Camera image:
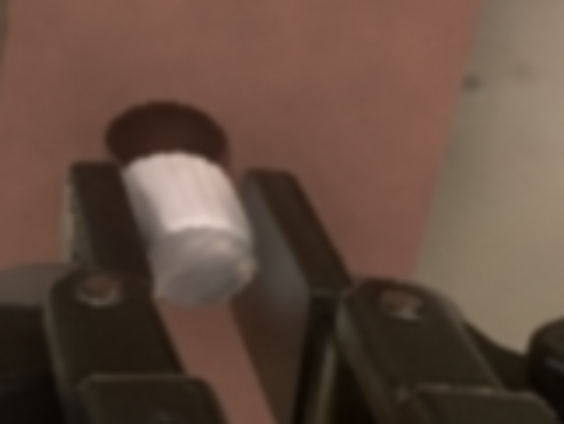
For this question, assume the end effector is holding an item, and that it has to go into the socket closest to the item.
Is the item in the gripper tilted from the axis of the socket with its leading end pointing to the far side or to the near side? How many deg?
8° to the near side
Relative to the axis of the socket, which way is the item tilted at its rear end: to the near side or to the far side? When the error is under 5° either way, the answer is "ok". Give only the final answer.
far side
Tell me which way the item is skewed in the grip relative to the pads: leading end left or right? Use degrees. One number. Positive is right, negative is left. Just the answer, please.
-4
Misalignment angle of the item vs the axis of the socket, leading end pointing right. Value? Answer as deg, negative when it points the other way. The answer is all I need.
-11
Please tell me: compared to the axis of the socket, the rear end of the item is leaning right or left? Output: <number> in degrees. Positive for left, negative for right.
-11
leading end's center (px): [169, 201]
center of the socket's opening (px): [165, 153]
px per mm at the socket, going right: 6.4
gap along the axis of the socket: 18.4 mm
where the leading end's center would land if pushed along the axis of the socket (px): [165, 151]
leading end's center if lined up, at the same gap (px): [169, 203]
